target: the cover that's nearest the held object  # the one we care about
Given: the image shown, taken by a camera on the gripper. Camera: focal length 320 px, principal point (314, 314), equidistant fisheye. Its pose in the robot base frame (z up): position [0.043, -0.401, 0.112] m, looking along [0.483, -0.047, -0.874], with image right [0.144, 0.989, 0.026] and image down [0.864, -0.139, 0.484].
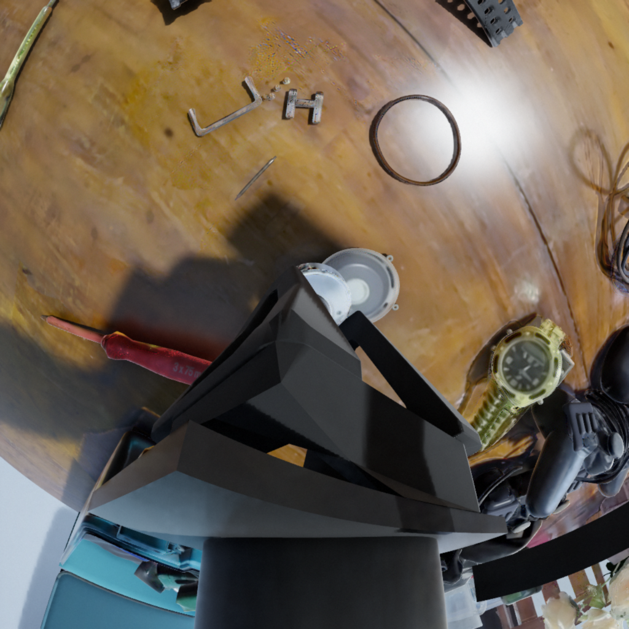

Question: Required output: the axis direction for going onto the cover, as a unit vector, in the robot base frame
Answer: [0.00, 0.00, -1.00]
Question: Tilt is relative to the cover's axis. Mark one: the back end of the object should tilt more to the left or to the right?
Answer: left
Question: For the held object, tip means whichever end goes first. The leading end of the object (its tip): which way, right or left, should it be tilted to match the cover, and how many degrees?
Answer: Right, 7°
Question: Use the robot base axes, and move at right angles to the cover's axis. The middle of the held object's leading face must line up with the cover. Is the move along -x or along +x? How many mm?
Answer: +x, 3 mm
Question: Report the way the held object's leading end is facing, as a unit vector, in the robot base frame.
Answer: [-0.06, -0.12, -0.99]
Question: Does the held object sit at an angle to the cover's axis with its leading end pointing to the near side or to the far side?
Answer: Near side
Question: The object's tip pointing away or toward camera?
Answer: toward
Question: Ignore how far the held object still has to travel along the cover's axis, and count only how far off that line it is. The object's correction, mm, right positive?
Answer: 20 mm
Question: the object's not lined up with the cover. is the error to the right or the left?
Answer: to the left
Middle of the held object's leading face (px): (310, 298)
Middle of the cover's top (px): (354, 293)
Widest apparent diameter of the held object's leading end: 76 px
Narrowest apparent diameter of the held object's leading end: 66 px
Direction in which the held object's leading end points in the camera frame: [-0.16, -0.51, 0.84]
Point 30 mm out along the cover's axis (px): (364, 326)
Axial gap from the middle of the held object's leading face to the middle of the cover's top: 4 mm
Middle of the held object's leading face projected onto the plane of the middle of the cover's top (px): (310, 294)
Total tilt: 8°
